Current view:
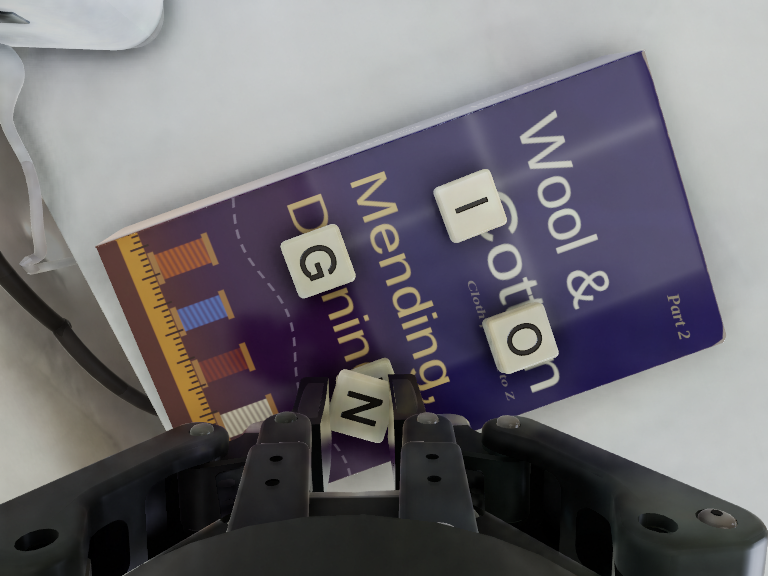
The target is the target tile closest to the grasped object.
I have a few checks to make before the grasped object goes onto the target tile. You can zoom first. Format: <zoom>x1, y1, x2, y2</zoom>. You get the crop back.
<zoom>290, 330, 430, 470</zoom>
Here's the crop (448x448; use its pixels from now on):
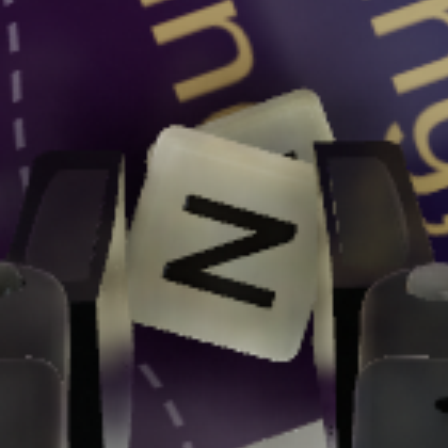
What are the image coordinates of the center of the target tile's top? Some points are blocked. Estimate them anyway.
(260, 209)
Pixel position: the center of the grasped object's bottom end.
(228, 237)
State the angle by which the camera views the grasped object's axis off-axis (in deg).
19°
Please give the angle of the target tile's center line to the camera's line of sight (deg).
18°
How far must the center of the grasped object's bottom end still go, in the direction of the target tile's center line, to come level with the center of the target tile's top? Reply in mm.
10 mm
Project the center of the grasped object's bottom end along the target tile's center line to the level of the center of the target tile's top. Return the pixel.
(228, 206)
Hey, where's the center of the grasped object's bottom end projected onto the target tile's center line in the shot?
(262, 240)
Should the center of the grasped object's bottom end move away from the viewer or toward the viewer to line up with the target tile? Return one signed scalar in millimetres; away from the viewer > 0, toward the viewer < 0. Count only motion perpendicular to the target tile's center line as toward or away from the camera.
0
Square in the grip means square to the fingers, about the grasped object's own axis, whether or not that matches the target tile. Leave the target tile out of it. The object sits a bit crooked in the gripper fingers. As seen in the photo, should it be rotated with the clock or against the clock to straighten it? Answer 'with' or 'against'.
against
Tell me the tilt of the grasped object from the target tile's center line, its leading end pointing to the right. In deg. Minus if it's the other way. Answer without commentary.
0
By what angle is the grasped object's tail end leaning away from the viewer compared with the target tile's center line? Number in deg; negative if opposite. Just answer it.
1
